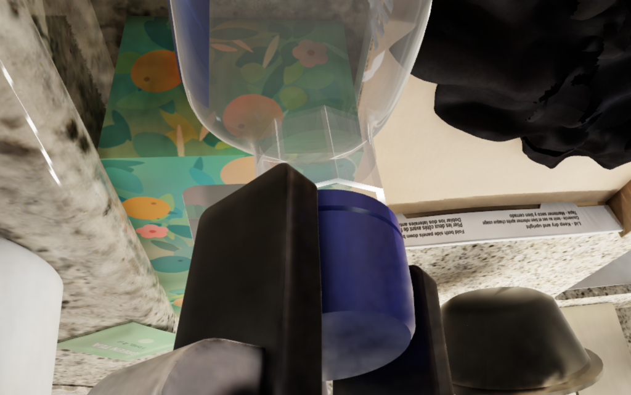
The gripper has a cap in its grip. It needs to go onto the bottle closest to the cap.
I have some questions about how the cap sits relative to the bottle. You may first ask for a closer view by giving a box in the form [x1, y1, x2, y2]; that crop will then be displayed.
[150, 125, 420, 395]
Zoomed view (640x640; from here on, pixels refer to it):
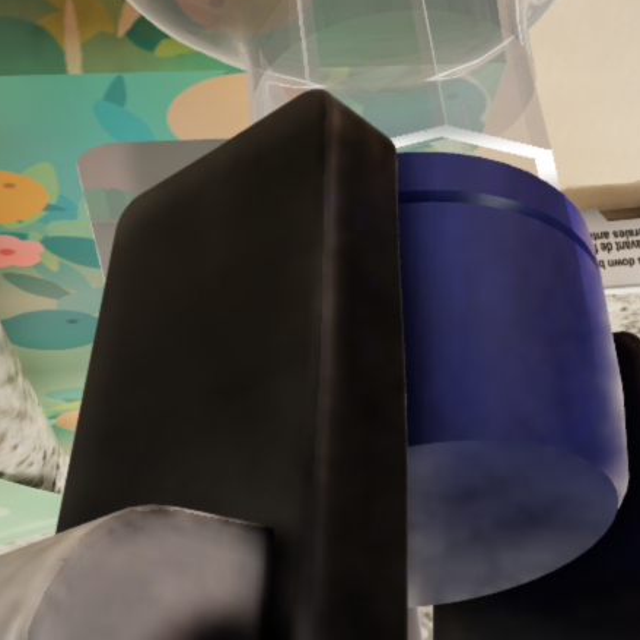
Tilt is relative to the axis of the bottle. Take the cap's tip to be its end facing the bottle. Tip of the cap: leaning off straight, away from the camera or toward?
Away
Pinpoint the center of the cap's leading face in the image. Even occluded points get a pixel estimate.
(396, 278)
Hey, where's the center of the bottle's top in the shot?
(414, 214)
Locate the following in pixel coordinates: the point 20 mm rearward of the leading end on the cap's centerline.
(431, 513)
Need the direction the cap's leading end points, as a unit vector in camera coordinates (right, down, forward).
[-0.12, -0.73, 0.68]
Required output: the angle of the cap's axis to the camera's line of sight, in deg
53 degrees
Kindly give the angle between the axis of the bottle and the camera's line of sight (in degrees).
61 degrees
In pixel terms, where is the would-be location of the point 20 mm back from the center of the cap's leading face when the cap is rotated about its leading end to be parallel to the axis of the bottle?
(434, 532)
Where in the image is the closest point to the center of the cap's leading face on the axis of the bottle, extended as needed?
(423, 272)
